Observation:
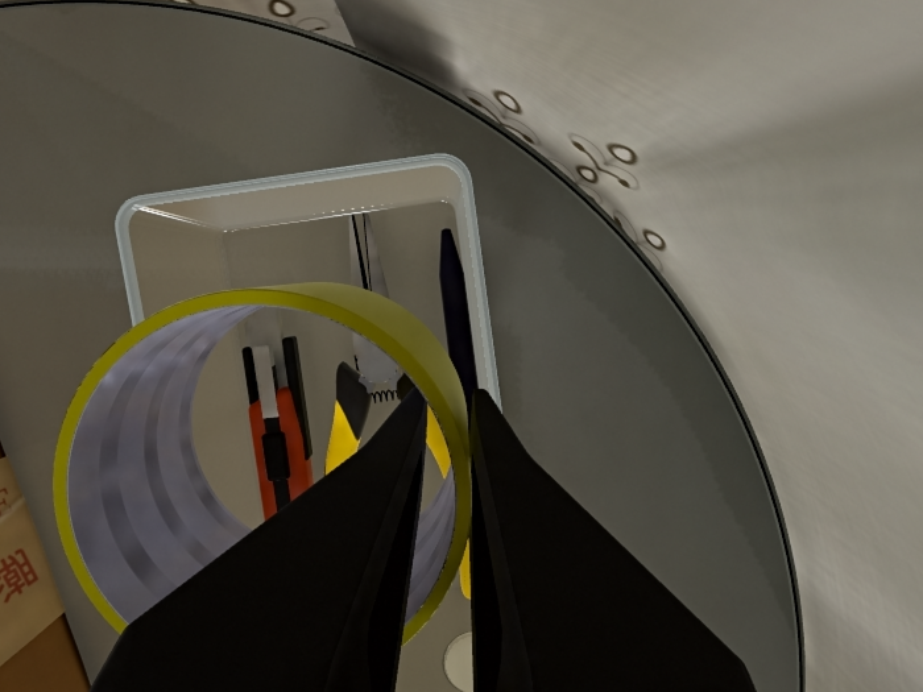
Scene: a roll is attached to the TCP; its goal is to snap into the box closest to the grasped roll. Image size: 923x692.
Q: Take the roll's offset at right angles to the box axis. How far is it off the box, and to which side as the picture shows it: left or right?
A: 1.0 mm to the left
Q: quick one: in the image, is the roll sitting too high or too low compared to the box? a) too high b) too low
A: a
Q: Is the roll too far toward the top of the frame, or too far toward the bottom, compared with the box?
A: Too far toward the top
